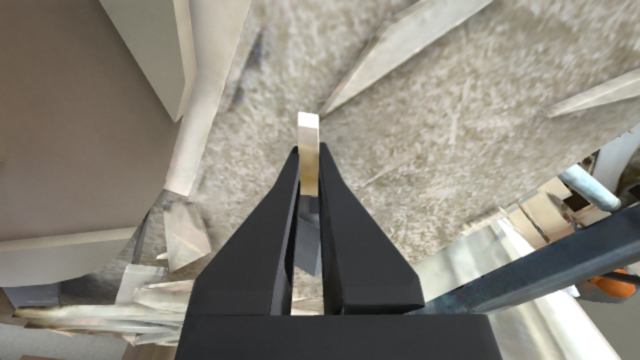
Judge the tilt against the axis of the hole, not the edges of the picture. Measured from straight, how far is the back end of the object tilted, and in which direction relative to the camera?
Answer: 7°, toward the camera

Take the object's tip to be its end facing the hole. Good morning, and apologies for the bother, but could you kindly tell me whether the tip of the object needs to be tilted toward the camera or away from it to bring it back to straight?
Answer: Toward

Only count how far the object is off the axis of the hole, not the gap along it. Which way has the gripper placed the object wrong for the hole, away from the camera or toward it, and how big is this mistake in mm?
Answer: Away from the camera, 4 mm.

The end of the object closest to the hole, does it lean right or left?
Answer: It leans right.

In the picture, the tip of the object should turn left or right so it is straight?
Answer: left

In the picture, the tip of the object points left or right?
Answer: right

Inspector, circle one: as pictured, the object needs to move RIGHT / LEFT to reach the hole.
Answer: Right
